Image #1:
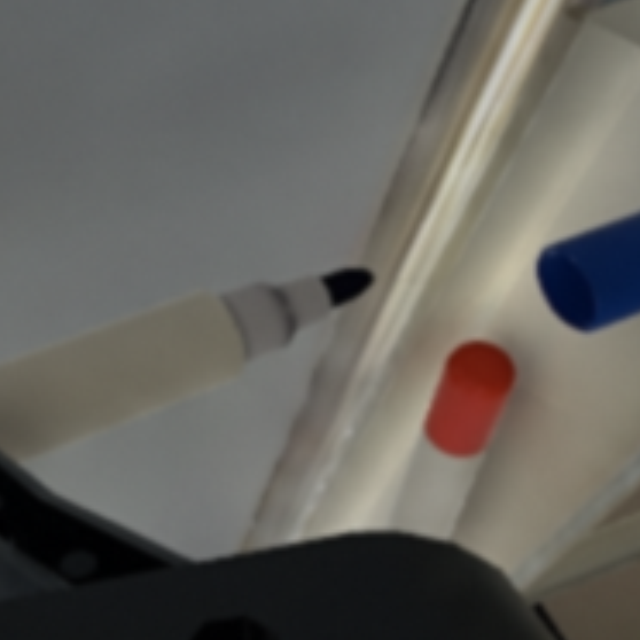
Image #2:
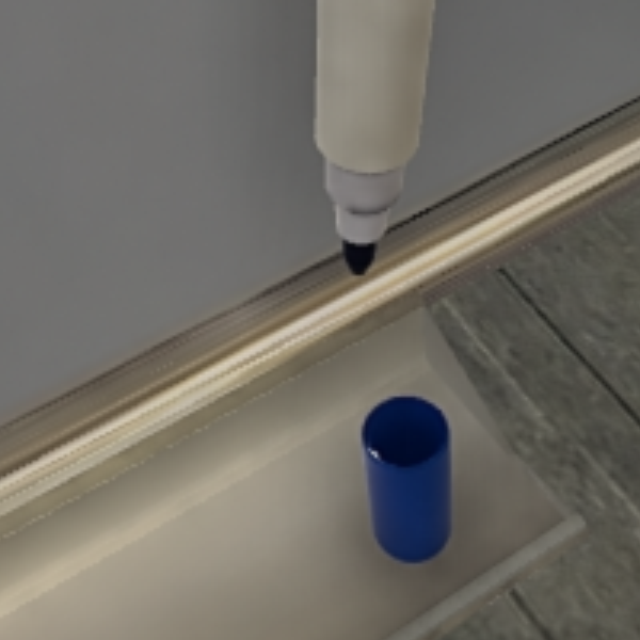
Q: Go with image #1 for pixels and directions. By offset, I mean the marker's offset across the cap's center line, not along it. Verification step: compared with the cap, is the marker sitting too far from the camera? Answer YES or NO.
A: YES
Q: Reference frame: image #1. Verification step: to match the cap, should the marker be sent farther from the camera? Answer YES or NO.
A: NO
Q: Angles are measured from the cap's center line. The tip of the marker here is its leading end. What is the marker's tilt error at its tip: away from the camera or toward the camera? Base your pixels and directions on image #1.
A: The tip is off by 6.2° away from the camera.
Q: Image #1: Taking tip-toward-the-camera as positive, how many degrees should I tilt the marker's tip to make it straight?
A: 6.2 degrees
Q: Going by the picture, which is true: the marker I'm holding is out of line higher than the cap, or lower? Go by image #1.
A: higher
